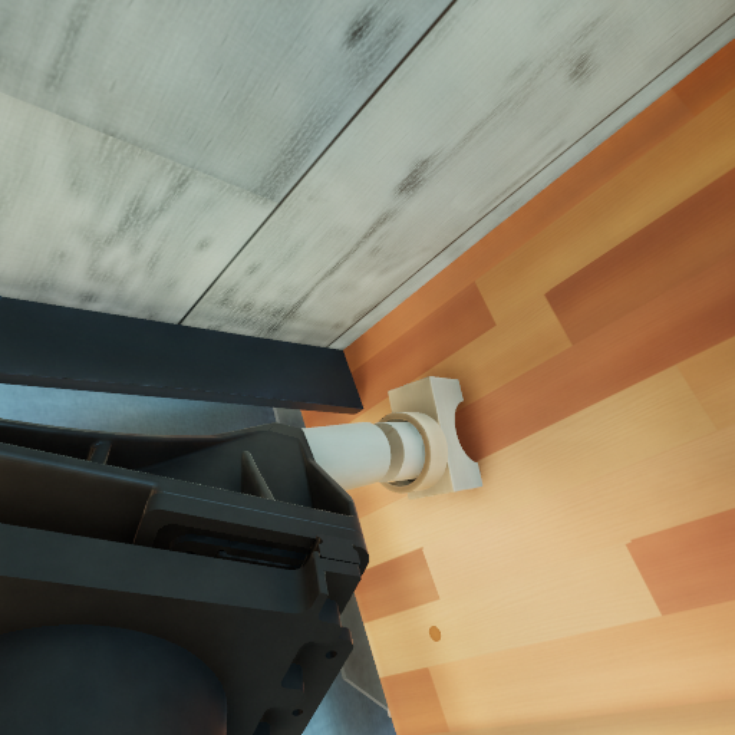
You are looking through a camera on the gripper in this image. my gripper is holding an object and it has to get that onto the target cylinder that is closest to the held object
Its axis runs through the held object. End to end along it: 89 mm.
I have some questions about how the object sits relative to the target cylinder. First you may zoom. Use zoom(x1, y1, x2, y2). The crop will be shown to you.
zoom(270, 380, 420, 530)
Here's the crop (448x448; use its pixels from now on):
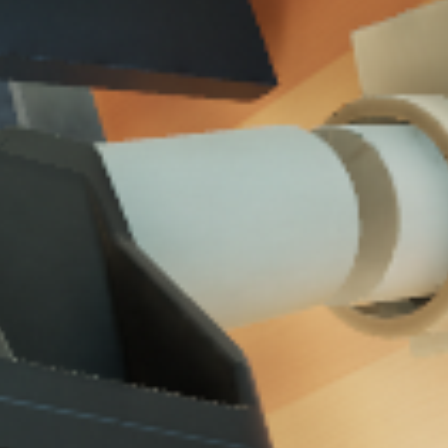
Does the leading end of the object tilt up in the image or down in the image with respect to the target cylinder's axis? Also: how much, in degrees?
4° up
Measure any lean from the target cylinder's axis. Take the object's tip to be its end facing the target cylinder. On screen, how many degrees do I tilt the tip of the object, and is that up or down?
4°, down
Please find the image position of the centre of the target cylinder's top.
(329, 215)
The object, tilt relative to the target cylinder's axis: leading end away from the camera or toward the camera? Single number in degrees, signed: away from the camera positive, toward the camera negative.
1
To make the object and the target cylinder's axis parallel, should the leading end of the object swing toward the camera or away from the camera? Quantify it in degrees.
1° toward
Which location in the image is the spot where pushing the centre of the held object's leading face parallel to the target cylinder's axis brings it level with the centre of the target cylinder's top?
(327, 214)
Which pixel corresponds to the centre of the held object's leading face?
(288, 217)
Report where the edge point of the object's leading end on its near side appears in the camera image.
(359, 211)
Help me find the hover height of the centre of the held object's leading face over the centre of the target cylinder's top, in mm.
9.4
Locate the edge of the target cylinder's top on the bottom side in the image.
(336, 308)
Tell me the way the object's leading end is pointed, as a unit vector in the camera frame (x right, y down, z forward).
[0.65, 0.01, 0.76]
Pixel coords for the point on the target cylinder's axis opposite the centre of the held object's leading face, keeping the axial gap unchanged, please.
(290, 218)
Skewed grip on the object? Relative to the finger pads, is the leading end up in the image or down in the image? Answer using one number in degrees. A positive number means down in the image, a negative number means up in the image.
0
